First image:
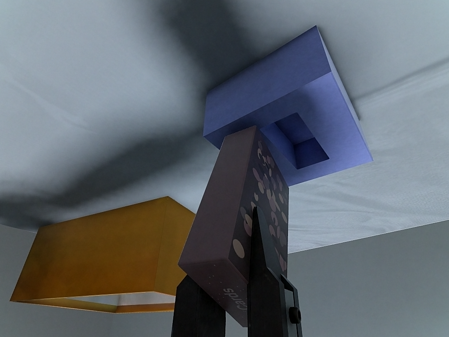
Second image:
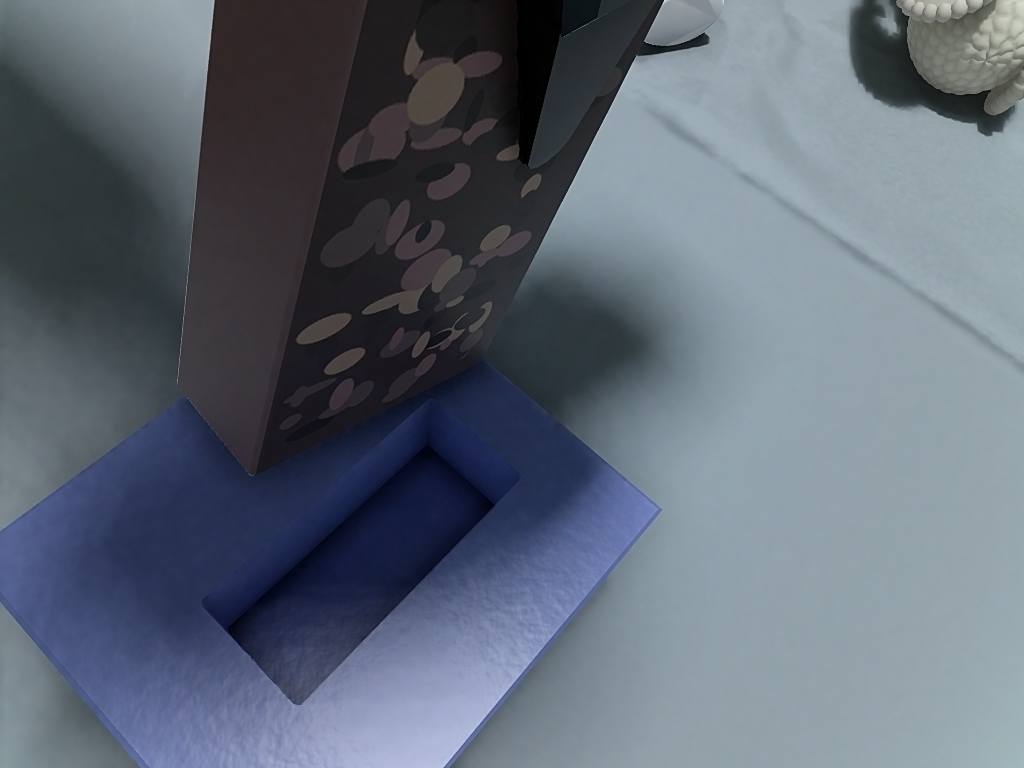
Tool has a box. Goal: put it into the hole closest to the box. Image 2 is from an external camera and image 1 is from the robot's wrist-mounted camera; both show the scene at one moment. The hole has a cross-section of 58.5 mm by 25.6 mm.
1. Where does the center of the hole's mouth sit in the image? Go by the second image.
(372, 534)
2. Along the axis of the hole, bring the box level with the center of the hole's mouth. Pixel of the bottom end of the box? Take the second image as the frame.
(348, 408)
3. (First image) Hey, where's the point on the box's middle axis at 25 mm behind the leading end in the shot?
(254, 189)
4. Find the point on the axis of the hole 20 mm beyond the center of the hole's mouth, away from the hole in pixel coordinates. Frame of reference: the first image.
(301, 169)
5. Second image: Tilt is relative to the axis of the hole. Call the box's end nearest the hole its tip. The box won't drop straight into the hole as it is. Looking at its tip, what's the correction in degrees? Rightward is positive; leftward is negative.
+15.9°
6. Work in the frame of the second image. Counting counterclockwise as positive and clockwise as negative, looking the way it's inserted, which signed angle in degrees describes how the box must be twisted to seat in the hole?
5.9°
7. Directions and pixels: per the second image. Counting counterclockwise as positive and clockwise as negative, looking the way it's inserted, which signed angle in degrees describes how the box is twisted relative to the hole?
-5.9°
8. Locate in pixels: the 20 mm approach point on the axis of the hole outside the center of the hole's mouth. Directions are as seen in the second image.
(369, 498)
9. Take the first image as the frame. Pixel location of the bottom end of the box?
(258, 163)
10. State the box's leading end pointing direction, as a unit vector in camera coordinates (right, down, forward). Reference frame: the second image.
[-0.36, 0.64, 0.68]
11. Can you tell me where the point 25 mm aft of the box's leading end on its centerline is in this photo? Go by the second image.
(377, 274)
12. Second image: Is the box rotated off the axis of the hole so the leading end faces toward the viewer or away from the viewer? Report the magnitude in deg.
11.2° toward
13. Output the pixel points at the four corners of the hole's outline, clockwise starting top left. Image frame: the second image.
(198, 602), (432, 396), (523, 476), (297, 708)
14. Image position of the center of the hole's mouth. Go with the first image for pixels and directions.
(297, 145)
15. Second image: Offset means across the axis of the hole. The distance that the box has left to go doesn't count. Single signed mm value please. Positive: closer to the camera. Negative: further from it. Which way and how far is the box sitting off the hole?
-27.1
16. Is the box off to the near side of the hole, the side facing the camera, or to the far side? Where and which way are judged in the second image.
far
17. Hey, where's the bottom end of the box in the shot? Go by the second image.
(344, 373)
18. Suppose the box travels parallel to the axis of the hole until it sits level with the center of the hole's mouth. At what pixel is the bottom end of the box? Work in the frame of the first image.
(257, 145)
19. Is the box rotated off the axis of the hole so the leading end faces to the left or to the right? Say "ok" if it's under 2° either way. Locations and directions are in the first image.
Right
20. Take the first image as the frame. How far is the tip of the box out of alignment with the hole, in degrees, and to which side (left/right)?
6.4 degrees, right
